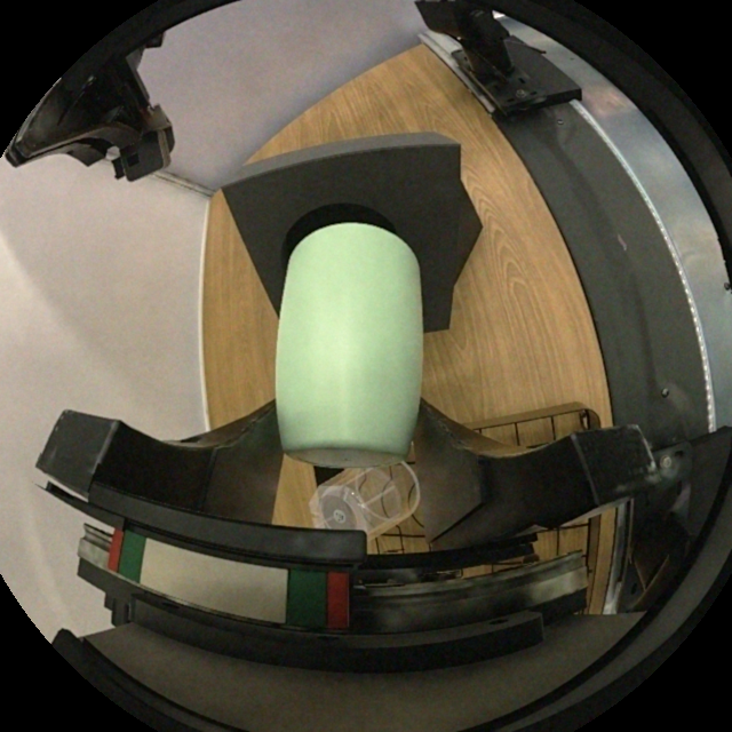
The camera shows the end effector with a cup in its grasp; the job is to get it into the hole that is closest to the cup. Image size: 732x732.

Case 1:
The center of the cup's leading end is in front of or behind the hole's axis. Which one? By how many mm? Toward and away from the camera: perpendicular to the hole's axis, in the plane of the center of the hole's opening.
In front, 0.6 mm

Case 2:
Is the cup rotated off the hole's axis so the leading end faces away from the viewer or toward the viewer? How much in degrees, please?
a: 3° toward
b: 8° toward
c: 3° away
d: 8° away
b

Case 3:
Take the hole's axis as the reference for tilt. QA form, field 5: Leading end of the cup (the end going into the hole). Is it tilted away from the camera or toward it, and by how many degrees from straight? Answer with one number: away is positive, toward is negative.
-8°

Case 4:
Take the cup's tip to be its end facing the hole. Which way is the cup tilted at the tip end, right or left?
Right

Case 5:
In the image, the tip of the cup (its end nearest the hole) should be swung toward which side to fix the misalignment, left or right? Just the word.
left
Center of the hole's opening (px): (342, 261)
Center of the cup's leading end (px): (353, 277)
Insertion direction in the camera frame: [-0.10, -0.79, 0.60]
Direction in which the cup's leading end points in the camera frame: [0.01, -0.88, 0.48]
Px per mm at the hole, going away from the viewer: 1.3
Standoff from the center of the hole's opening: 20.8 mm
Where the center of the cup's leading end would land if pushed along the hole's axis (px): (351, 259)
